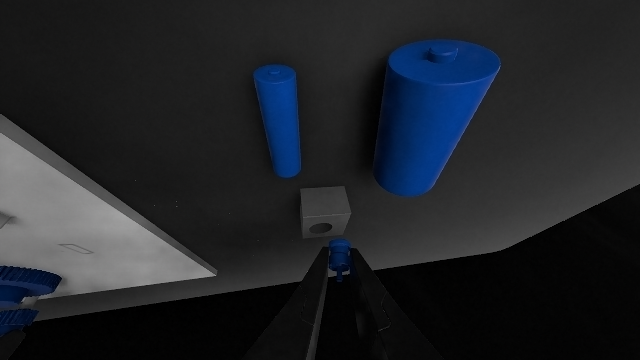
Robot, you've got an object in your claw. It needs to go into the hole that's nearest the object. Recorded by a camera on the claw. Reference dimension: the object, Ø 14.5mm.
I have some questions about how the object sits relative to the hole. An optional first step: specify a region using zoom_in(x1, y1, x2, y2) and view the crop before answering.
zoom_in(260, 170, 390, 300)
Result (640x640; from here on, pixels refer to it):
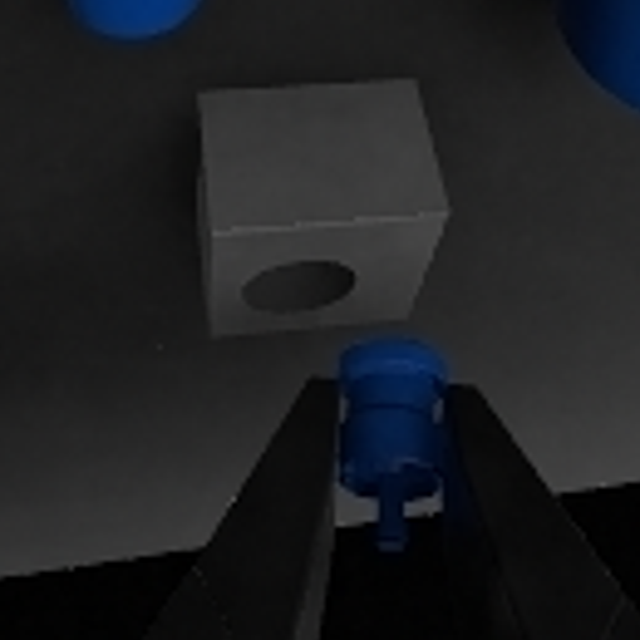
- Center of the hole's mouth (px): (299, 288)
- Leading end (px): (390, 364)
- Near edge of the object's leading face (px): (389, 336)
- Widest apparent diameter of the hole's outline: 117 px
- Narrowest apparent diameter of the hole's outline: 50 px
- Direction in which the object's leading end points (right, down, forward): [0.07, -0.70, 0.71]
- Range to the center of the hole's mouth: 14.3 cm
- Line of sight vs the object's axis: 62.7°
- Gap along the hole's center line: 14.4 mm
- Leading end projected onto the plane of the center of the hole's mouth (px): (370, 263)
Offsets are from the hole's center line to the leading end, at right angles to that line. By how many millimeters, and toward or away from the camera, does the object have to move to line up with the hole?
3.8 mm away from the camera.
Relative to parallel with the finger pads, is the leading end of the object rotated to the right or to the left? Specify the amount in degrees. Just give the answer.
0.0°
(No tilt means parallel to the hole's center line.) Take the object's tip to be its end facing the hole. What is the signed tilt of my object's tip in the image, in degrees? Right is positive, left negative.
10.9°
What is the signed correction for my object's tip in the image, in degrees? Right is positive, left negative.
-10.9°
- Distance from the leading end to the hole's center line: 11.2 mm
